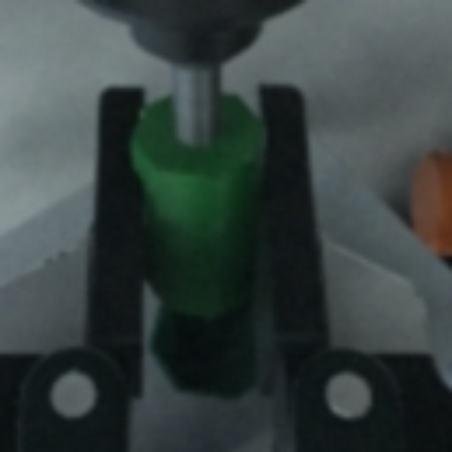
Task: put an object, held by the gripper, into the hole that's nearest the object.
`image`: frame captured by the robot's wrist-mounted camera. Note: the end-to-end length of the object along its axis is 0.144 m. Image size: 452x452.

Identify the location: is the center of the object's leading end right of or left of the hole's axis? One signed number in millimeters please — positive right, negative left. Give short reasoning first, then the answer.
Leading end at (202, 270), hole at (220, 330)
Gap along the axis ≈ 16.4 mm
Pushed straight in, it lands at (220, 327)
Its miss has a component of 0.9 px right
Scale that way ≈ 6.44 px/mm
Offset = 0.9 / 6.44 = 0.1 mm
Final answer: 0.1

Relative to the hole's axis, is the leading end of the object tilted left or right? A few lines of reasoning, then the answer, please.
Leading end at (202, 270)
30 mm back along its center line: (198, 118)
If it were straight, that would be at (159, 139)
The difference has a component of 43.0 px right
At about 8.02 px/mm, that's 43.0 / 8.02 = 5.4 mm
Its back end leans asin(5.4 / 30) = 10° that way, so its leading end points left
Final answer: left

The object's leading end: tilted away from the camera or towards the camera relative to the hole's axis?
towards

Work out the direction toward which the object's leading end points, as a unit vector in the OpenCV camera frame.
[0.04, 0.76, 0.64]

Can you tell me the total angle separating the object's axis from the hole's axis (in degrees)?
11 degrees

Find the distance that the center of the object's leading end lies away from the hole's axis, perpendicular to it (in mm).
0.4 mm
